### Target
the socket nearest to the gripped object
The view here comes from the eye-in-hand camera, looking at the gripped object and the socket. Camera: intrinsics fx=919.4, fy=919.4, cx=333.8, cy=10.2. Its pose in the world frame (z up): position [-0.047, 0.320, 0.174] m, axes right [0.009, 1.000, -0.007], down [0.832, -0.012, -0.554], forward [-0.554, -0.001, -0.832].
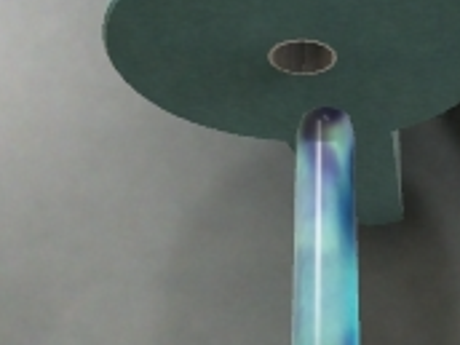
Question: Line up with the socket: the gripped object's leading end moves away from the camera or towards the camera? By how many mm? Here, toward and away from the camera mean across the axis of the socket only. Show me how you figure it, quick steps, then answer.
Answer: Leading end at (325, 117), socket at (302, 57)
Gap along the axis ≈ 9.1 mm
Pushed straight in, it lands at (325, 56)
Its miss has a component of 1.7 px towards the camera
Scale that way ≈ 3.86 px/mm
Offset = 1.7 / 3.86 = 0.4 mm
Answer: Away, 0.4 mm
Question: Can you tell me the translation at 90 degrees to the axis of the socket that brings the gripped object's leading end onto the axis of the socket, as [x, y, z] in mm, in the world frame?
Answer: [0.0, -3.1, -0.3]
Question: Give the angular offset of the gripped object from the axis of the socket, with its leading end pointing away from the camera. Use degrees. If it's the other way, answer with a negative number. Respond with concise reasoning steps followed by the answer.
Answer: If it were straight, the gripped object would be seen about 63° from end-on
It's seen about 58° from end-on
Its rear end leans 63 - 58 = 5° towards the camera, so its leading end points away from the camera
Answer: 5
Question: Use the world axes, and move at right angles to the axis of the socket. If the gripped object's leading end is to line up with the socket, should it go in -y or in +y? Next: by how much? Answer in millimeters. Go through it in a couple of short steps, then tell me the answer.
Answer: Move right ≈ -3.1 mm, along [0.01, 1.00, -0.03]
Move away from the camera ≈ 0.4 mm, along [0.00, -0.03, -1.00]
y: -3.1 × 1.0 + 0.4 × -0.03 = -3.1 mm
Answer: -y, 3.1 mm
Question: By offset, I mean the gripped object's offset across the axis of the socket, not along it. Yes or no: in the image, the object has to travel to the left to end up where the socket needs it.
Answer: Yes
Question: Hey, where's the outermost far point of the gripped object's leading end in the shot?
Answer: (324, 132)
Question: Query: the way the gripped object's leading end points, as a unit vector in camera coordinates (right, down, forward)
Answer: [-0.01, -0.78, 0.63]
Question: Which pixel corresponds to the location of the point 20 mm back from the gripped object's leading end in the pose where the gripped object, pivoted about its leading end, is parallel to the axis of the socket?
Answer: (323, 274)
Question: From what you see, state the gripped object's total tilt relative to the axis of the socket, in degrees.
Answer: 5°
